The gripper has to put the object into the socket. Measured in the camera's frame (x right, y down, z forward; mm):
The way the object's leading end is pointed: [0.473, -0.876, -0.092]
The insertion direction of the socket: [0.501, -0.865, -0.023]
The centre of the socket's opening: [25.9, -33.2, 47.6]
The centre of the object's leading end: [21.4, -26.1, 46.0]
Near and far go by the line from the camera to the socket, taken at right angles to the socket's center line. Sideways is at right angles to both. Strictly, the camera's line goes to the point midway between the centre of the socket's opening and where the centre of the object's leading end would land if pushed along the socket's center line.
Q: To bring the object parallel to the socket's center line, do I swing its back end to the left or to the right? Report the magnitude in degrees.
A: Left, 1 degree
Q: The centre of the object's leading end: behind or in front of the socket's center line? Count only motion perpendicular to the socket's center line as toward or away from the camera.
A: In front
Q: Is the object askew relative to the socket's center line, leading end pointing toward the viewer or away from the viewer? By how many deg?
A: Toward, 4 degrees
